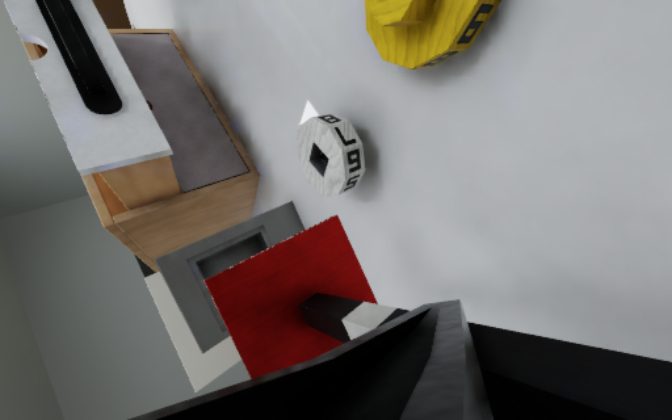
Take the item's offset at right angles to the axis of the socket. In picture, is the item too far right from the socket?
No

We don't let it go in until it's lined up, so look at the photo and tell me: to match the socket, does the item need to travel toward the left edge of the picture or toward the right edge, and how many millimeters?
Toward the right edge, 6 mm

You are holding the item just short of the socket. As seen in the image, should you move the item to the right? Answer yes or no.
Yes

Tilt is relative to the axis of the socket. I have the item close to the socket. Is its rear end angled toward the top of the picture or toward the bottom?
Top

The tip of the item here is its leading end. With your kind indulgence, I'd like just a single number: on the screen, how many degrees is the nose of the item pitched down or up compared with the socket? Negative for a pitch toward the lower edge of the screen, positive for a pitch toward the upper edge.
-4°
